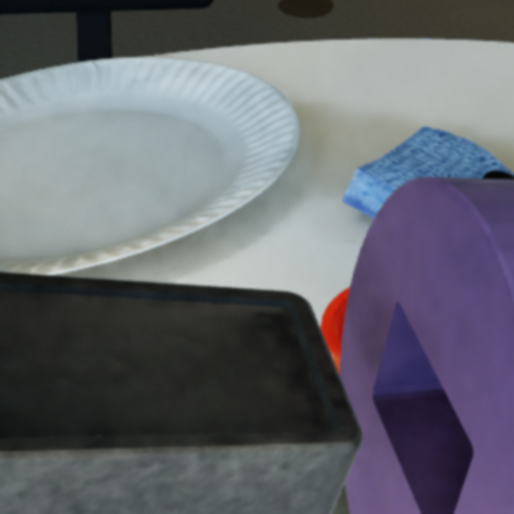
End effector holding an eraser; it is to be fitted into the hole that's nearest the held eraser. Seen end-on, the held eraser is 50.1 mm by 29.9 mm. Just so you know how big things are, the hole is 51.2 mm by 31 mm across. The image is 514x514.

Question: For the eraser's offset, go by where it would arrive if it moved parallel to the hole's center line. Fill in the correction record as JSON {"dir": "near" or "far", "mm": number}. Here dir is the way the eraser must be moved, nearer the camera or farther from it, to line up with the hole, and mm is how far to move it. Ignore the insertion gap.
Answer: {"dir": "far", "mm": 4}

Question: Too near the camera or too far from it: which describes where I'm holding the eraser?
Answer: Too near the camera.

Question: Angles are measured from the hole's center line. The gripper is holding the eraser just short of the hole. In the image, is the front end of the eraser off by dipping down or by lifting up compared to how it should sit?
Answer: down

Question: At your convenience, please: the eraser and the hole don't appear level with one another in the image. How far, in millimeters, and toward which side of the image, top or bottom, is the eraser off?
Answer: Toward the top, 4 mm

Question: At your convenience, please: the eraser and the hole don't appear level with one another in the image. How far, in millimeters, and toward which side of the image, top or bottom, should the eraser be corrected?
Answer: Toward the bottom, 4 mm

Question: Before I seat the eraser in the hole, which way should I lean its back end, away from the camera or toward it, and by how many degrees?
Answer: Away from the camera, by 5 degrees.
